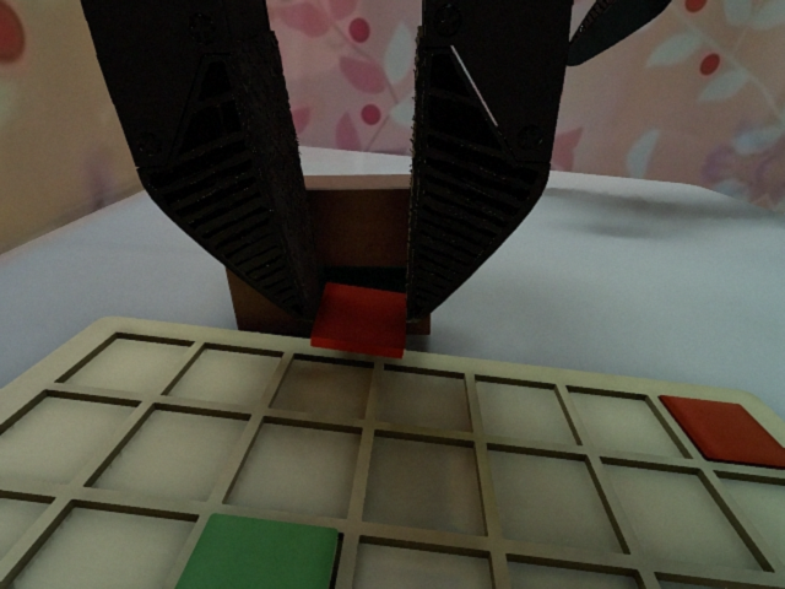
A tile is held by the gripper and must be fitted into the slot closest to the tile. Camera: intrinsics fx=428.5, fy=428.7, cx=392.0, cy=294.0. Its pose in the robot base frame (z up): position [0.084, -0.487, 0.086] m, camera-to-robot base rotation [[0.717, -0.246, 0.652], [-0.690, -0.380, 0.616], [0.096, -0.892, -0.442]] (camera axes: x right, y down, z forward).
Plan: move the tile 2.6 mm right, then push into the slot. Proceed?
No. That move goes the wrong way. Tilt the tile's rear end 4° left and 9° closer to the camera, pivoting on its leading end. Roll it 10° counterclockwise, as seen from its rear end. Shift the tile 2.6 mm left. Then guide it straight in.

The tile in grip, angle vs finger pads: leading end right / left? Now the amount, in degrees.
0°

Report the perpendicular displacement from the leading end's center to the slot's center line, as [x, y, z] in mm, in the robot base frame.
[-1.8, 2.0, 0.2]

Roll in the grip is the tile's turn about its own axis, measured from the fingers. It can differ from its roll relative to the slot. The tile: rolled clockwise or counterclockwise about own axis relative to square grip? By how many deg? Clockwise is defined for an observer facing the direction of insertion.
clockwise, 10°

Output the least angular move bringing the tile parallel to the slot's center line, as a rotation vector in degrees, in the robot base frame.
[-7, 7, -2]

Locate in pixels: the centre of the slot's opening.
(361,280)

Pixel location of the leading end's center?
(366,292)

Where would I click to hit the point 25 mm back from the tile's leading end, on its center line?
(357,347)

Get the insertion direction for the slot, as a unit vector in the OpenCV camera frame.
[0.07, -0.44, 0.90]

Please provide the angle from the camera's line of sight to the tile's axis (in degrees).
36°

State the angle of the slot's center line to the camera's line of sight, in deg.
26°

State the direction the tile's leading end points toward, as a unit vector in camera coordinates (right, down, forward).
[0.05, -0.59, 0.81]

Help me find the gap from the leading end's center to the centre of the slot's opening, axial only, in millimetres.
7.8 mm

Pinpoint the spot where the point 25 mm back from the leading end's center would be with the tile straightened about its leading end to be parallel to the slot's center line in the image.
(354,333)

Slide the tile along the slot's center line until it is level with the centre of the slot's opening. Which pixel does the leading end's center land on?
(369,282)
